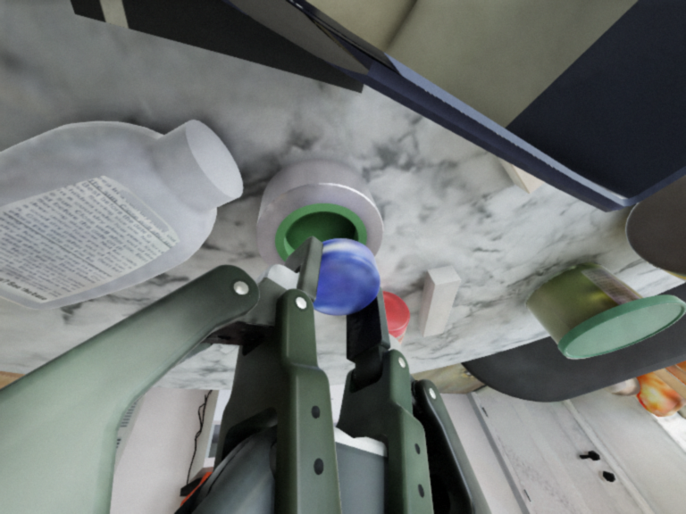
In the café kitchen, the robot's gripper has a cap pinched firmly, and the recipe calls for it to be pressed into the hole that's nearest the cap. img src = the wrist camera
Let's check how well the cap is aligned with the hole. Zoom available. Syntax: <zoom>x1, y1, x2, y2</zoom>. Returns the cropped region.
<zoom>210, 180, 380, 350</zoom>
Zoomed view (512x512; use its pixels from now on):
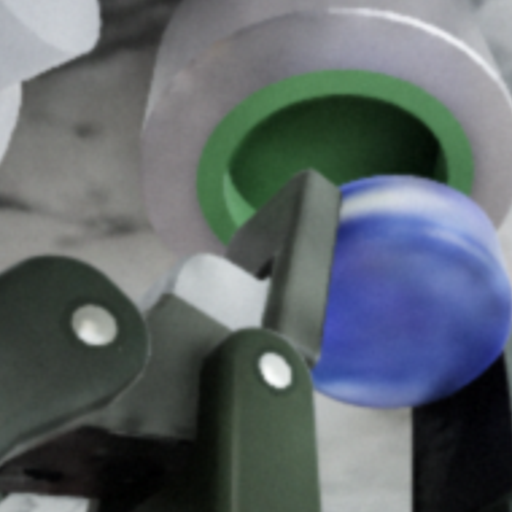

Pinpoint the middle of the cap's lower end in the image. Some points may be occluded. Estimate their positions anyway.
[390, 269]

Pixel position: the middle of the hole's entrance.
[338, 189]

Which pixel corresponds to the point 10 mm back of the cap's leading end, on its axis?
[393, 305]

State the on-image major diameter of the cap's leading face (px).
223

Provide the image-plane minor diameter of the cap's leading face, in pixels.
174

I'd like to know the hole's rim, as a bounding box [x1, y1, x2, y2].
[224, 94, 448, 266]

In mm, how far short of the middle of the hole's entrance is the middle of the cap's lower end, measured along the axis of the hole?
20 mm

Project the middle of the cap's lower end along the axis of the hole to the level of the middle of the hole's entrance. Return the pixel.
[376, 196]

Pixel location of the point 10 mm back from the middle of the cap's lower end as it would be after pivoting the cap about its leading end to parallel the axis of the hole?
[398, 312]

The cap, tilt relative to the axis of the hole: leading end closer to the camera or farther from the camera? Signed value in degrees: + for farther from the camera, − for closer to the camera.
9.5

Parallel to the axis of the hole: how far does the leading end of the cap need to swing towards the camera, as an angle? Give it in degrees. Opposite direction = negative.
9.5

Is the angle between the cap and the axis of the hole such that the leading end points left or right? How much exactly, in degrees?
3.9° right

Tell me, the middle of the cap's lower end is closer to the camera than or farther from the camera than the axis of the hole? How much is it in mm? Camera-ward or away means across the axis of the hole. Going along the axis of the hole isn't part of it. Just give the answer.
3 mm farther

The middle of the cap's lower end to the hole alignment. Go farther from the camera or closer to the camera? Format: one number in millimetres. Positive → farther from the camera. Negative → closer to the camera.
-3

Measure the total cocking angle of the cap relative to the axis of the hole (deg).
10.2

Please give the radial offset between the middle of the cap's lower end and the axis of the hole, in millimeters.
8
